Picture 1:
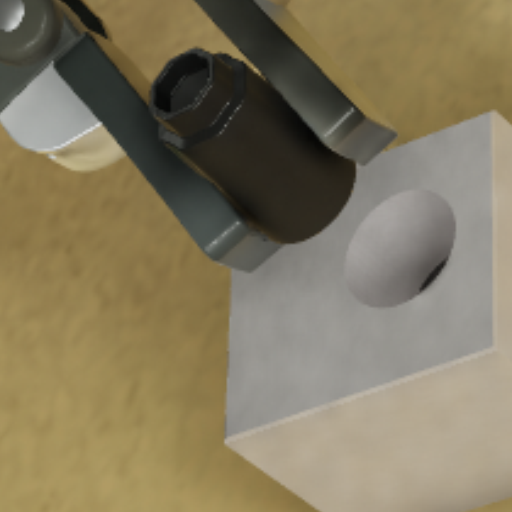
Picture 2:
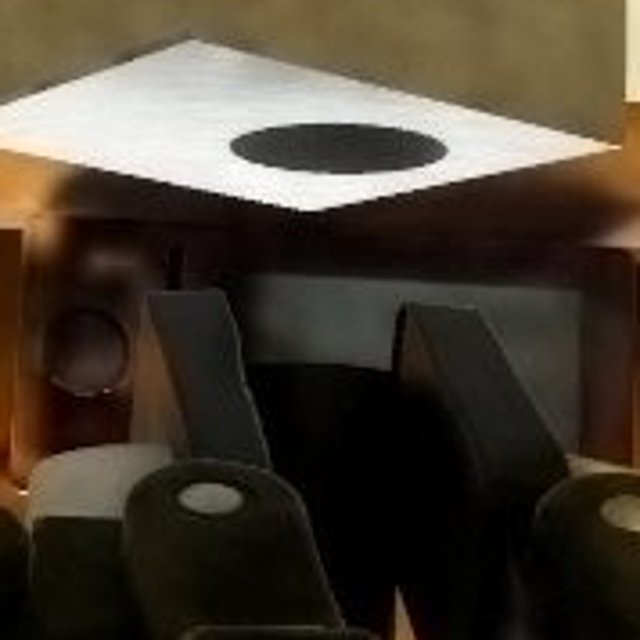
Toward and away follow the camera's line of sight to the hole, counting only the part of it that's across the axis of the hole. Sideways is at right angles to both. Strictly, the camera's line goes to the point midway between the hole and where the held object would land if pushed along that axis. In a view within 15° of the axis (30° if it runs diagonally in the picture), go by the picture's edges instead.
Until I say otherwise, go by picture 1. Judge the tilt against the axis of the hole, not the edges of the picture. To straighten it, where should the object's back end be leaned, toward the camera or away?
It should be leaned toward the camera.
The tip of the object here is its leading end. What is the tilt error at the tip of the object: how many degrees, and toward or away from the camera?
3° toward the camera
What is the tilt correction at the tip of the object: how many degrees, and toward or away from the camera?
3° away from the camera
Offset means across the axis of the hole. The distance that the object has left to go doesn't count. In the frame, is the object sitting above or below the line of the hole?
Below
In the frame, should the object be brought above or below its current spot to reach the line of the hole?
Above
